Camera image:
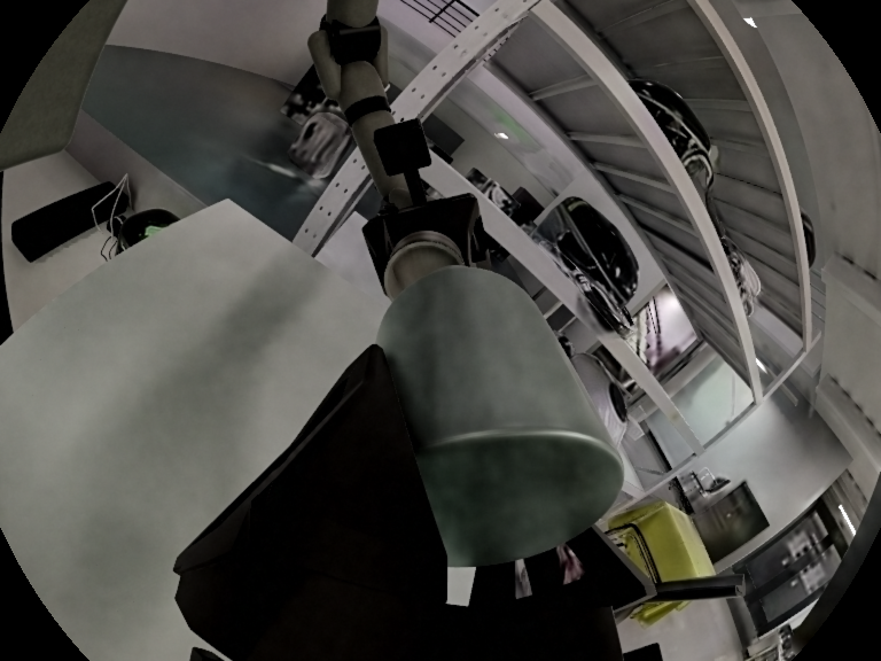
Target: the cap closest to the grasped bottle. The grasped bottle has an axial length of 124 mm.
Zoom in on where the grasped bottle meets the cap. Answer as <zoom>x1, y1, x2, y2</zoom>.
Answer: <zoom>220, 190, 660, 630</zoom>
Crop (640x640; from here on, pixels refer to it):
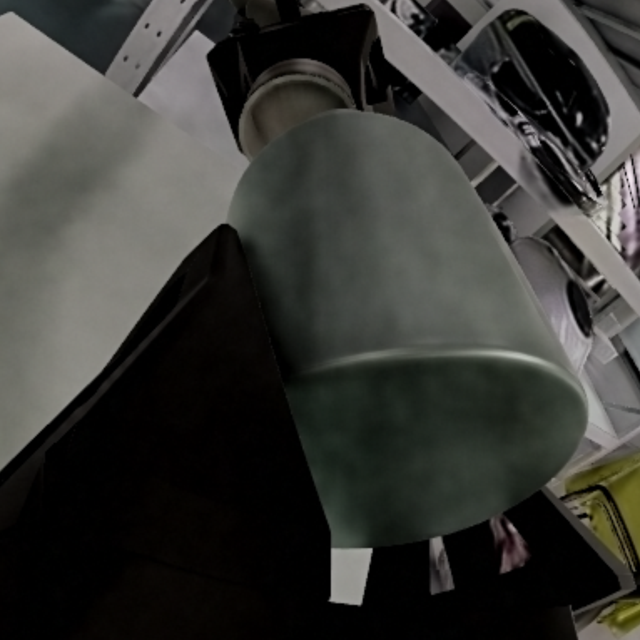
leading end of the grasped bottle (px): (341, 162)
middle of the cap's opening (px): (299, 132)
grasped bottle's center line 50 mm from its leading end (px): (354, 240)
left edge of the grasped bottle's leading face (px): (284, 164)
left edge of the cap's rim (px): (243, 135)
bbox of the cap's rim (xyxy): [243, 79, 354, 181]
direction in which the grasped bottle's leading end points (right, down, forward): [-0.03, -0.51, 0.86]
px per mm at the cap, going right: 2.4
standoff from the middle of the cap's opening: 28 mm
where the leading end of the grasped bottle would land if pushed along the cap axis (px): (337, 132)
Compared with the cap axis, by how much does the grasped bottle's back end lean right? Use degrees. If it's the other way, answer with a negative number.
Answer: 1
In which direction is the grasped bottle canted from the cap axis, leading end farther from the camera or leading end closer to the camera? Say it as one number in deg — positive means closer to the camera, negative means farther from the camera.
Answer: 0
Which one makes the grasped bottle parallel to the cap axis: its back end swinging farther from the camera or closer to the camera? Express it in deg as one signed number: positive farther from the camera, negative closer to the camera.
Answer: 0
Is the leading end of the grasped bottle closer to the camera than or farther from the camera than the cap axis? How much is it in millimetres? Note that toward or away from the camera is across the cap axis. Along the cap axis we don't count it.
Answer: farther, 1 mm
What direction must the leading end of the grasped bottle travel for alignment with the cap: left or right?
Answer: left
